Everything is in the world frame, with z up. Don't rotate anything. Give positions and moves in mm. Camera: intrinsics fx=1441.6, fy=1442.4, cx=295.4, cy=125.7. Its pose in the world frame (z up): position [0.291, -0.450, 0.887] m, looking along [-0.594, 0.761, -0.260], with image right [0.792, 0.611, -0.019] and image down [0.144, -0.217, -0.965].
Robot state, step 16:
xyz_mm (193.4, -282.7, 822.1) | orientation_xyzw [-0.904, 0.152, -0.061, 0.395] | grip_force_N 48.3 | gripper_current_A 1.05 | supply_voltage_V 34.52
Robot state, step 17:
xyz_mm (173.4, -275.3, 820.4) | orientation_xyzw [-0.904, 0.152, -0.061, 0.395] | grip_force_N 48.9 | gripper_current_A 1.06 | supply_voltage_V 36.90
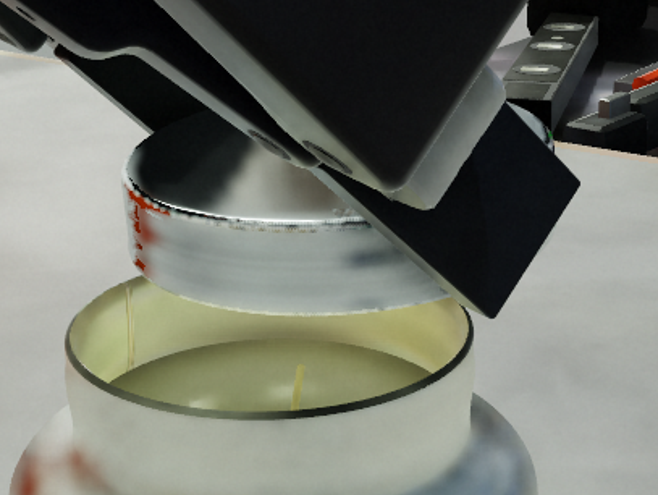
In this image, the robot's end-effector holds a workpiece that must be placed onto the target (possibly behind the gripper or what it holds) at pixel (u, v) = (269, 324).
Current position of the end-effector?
(173.4, -275.3, 820.4)

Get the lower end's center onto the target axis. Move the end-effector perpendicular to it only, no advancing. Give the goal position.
(171.2, -290.3, 820.4)

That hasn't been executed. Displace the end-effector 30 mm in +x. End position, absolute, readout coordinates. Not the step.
(203.4, -275.3, 820.4)
